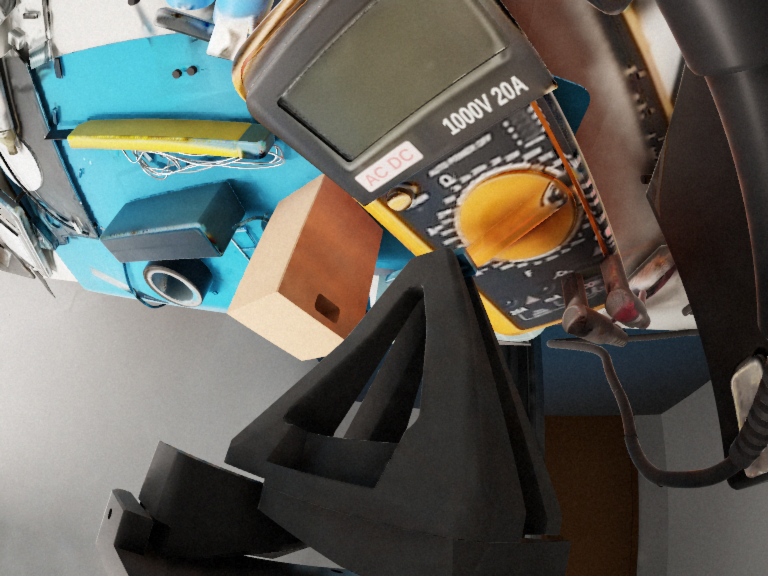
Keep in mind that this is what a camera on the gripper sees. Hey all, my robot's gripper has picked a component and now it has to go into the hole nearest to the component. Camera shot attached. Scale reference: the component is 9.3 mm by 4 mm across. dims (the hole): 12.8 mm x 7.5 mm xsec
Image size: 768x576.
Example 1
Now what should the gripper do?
Roll the component 10 degrees counterclockwise, as seen from its back end. Then guide it straight in.

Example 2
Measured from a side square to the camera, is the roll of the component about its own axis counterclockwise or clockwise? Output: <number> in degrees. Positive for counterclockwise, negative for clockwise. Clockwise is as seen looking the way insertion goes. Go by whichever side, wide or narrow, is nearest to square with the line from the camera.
+35
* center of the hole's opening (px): (327, 308)
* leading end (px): (392, 287)
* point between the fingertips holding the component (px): (441, 264)
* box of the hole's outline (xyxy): [314, 293, 339, 323]
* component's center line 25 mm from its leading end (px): (459, 264)
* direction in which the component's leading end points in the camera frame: [-0.78, 0.28, 0.56]
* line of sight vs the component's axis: 58 degrees
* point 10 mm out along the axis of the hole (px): (346, 302)
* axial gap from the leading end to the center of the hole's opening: 31.4 mm
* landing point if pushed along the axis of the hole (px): (326, 308)
